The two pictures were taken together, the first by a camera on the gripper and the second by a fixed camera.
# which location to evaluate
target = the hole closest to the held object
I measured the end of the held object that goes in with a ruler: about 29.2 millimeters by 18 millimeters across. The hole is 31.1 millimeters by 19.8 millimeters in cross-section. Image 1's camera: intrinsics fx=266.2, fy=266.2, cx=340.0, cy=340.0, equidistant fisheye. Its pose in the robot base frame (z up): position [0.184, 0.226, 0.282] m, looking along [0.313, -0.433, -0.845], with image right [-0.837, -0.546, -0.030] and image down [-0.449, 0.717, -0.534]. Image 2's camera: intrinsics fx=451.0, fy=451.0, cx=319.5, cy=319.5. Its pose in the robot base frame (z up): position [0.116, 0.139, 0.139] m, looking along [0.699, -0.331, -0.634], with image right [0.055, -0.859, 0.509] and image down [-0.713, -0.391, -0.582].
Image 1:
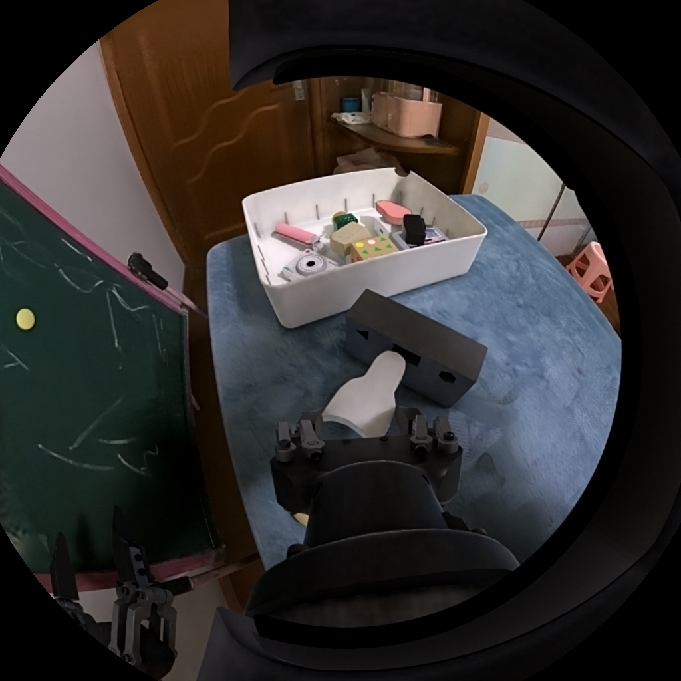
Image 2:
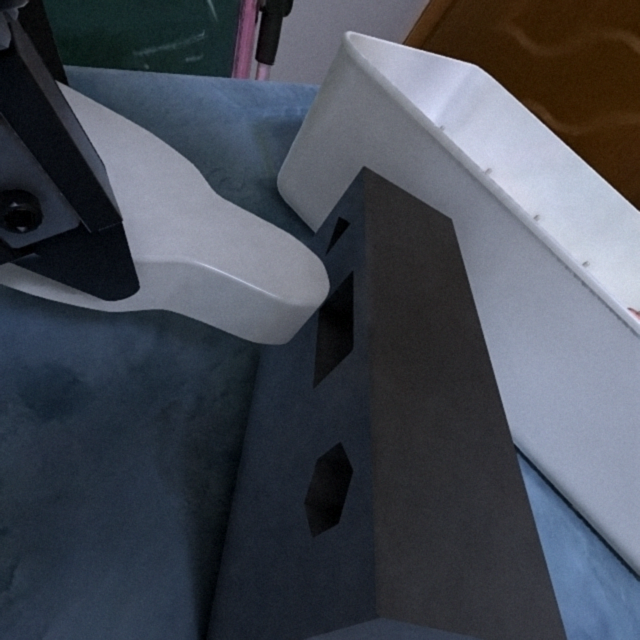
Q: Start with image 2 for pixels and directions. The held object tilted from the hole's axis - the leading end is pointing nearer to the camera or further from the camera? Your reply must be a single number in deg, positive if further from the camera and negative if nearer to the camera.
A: 0

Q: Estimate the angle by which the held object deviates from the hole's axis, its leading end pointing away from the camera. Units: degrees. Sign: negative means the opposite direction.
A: 0

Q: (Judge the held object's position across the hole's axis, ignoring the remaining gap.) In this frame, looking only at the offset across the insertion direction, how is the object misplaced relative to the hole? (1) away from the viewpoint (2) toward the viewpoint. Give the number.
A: 1

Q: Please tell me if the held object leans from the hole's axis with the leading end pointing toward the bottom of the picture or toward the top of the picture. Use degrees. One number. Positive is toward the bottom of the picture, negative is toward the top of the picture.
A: +1

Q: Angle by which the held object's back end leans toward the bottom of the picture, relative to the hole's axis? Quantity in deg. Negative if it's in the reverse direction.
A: -1
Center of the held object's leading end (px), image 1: (396, 357)
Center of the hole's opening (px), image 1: (405, 355)
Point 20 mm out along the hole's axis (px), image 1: (395, 371)
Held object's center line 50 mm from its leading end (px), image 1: (370, 398)
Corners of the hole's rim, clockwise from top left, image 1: (392, 342), (421, 357), (417, 367), (389, 353)
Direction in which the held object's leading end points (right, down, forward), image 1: [0.55, -0.70, 0.45]
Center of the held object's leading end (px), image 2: (314, 306)
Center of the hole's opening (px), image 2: (333, 327)
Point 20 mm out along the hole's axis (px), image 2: (270, 298)
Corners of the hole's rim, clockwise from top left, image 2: (353, 269), (353, 349), (312, 389), (319, 309)
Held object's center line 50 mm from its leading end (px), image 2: (145, 223)
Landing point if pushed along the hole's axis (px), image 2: (331, 314)
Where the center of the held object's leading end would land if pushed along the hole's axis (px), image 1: (398, 352)
